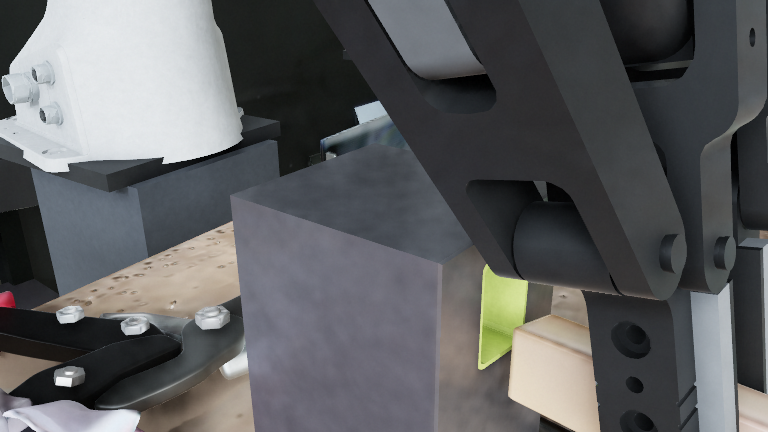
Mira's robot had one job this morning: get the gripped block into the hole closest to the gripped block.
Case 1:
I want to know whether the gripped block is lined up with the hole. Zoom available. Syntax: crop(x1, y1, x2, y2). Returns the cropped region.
crop(400, 162, 670, 432)
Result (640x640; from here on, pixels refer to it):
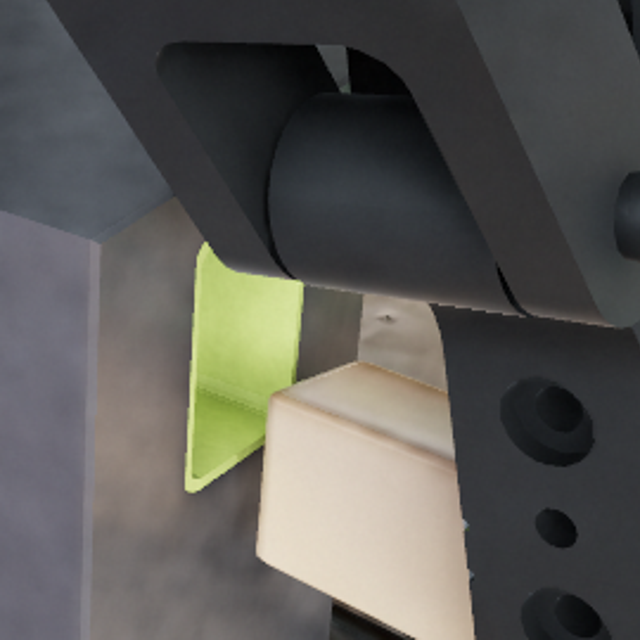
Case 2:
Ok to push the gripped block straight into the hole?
No. Tilt the gripped block's tail end 3 degrees up in the image and 5 degrees away from the camera, pivoting on its leading end. Shift the gripped block 8 mm up in the image and 6 mm toward the camera. Then push it straight in.
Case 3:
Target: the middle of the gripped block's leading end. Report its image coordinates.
[296, 455]
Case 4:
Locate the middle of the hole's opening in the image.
[249, 341]
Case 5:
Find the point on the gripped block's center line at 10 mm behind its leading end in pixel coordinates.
[391, 498]
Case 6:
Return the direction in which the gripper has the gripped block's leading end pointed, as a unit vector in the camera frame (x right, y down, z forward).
[-0.72, -0.25, 0.65]
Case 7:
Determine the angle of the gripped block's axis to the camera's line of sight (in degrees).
65 degrees
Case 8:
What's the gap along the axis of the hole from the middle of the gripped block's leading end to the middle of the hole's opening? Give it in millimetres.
5 mm
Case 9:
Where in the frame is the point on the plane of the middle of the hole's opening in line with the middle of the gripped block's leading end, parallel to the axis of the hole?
[245, 435]
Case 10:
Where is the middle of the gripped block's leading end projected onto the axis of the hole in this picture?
[302, 359]
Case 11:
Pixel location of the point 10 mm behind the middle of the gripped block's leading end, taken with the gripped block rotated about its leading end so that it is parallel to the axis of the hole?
[397, 493]
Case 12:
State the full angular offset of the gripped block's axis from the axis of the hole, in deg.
6 degrees
